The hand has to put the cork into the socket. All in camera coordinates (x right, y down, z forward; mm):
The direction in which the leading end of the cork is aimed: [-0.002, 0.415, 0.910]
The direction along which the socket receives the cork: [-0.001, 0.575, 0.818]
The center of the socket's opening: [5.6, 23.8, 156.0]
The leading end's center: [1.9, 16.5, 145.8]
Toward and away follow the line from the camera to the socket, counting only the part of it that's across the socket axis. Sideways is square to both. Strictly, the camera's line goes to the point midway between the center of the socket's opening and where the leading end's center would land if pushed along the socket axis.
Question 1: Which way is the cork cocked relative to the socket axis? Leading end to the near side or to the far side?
far side
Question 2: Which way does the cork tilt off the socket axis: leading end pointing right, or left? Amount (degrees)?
left, 1°
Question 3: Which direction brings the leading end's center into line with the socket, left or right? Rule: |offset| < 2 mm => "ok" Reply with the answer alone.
right
